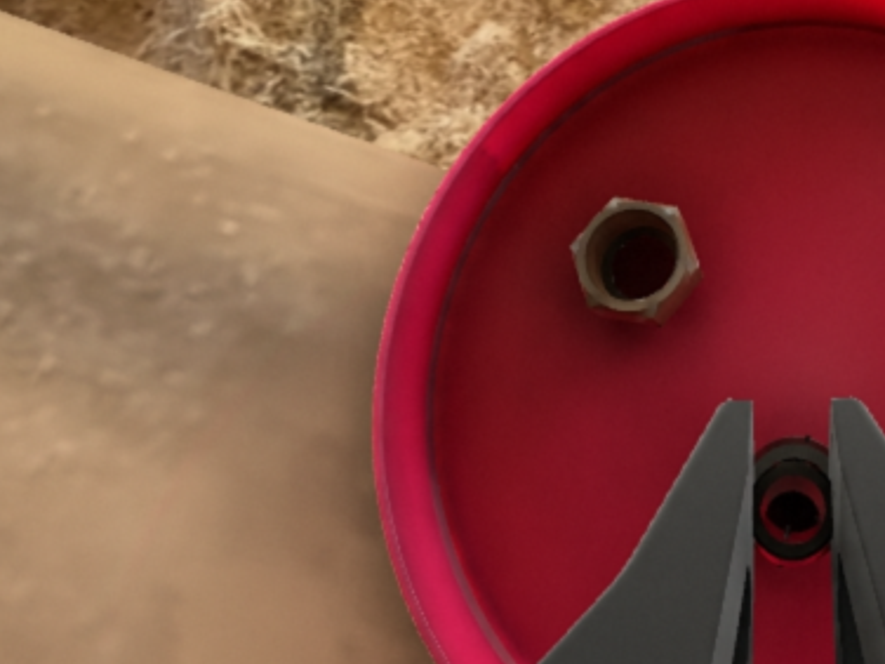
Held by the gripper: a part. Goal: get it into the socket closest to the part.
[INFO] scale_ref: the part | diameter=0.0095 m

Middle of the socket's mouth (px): x=794, y=500
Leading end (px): x=792, y=521
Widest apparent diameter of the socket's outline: 86 px
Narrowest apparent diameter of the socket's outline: 79 px
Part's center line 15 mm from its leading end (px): x=793, y=509
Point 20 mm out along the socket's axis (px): x=792, y=508
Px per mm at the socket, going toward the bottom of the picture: 8.4
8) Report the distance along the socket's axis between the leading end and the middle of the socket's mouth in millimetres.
Can't tell exactly from nearly end-on: about 6 to 20 mm. A side view would help.
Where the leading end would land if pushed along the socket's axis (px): x=793, y=514
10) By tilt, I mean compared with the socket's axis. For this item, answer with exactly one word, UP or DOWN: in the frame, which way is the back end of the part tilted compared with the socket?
UP
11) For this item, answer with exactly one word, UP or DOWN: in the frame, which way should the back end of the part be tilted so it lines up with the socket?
DOWN
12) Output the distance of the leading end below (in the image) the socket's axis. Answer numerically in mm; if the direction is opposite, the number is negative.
1.7
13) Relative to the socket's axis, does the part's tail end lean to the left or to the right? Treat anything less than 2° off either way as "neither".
neither
